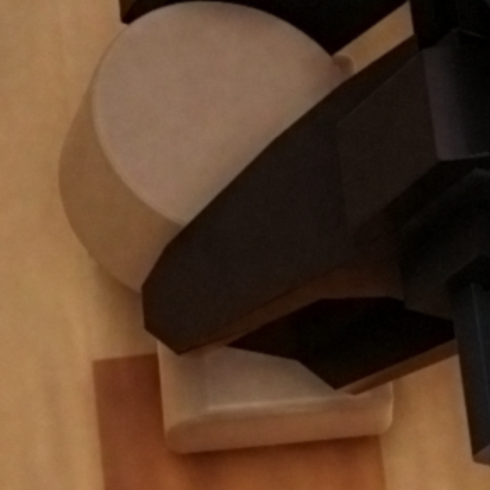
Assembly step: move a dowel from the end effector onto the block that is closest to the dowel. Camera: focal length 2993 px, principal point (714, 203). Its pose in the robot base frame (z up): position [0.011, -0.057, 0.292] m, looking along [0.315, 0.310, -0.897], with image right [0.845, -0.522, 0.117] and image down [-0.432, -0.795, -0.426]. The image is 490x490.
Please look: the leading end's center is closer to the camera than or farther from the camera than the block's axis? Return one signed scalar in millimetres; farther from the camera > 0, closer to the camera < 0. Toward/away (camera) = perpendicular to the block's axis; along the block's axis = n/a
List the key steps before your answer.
Leading end at (192, 193), block at (268, 228)
Gap along the axis ≈ 10.2 mm
Pushed straight on, it lands at (196, 236)
Its miss has a component of 3.3 px closer to the camera
Scale that way ≈ 8.91 px/mm
Offset = 3.3 / 8.91 = 0.4 mm
=> -0.4
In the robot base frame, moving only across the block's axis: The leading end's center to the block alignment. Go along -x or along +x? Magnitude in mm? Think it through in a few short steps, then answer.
Move right ≈ 7.3 mm, along [0.91, -0.41, 0.00]
Move farther from the camera ≈ 0.4 mm, along [0.41, 0.91, 0.00]
x: 7.3 × 0.91 + 0.4 × 0.41 = 6.8 mm
=> 6.8 mm +x
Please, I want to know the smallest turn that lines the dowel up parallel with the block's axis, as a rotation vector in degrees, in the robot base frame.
[-3, -18, 0]
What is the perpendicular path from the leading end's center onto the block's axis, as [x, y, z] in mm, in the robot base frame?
[6.8, -2.7, 0.0]
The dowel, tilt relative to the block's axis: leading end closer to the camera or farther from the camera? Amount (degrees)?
5° closer
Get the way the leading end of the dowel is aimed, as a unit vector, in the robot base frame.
[-0.31, 0.05, -0.95]
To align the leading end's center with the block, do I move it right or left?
right
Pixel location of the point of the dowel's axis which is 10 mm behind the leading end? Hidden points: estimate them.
(220, 140)
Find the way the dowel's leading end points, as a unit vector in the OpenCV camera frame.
[-0.40, 0.50, 0.77]
